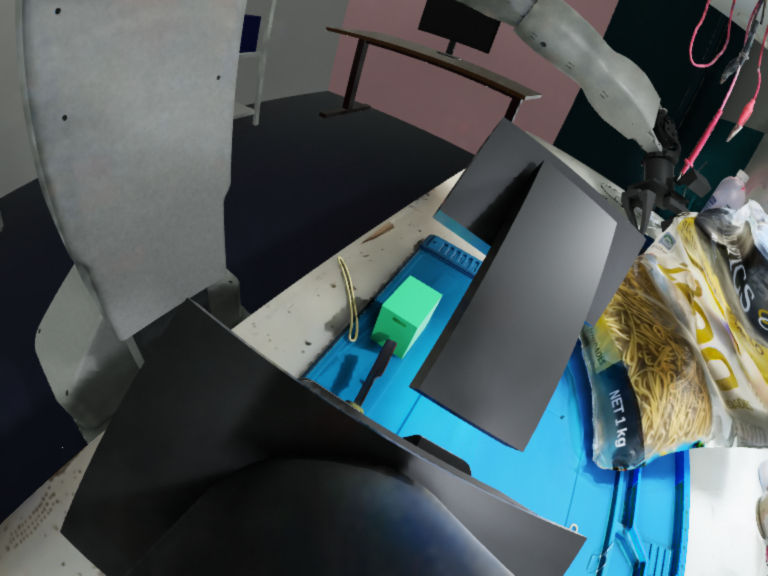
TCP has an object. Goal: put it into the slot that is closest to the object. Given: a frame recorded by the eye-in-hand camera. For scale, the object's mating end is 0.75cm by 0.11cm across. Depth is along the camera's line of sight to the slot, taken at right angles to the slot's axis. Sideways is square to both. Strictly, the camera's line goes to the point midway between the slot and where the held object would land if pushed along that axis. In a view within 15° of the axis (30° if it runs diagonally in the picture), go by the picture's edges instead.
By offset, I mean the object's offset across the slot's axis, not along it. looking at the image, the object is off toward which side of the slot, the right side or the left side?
the right side

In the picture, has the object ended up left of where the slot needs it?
No

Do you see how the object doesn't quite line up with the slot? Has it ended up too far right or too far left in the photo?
It's ended up too far right.

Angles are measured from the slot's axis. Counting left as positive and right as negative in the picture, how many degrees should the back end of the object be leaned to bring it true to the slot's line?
8°

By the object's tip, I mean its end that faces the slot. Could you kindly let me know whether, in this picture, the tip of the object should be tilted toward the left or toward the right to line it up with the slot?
The tip should be tilted toward the right.

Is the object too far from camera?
Yes

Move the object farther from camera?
No

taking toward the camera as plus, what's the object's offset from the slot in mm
-5 mm

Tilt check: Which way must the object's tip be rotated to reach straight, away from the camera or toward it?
The tip must be rotated 6° away from the camera.

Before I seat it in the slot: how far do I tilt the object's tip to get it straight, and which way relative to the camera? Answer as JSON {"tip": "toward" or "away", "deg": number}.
{"tip": "away", "deg": 6}

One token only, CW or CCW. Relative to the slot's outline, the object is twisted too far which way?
CW

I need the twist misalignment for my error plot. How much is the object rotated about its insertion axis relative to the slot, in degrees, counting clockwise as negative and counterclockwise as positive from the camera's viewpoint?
-11°

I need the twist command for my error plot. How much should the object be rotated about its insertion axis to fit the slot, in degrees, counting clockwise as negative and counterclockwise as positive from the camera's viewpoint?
11°
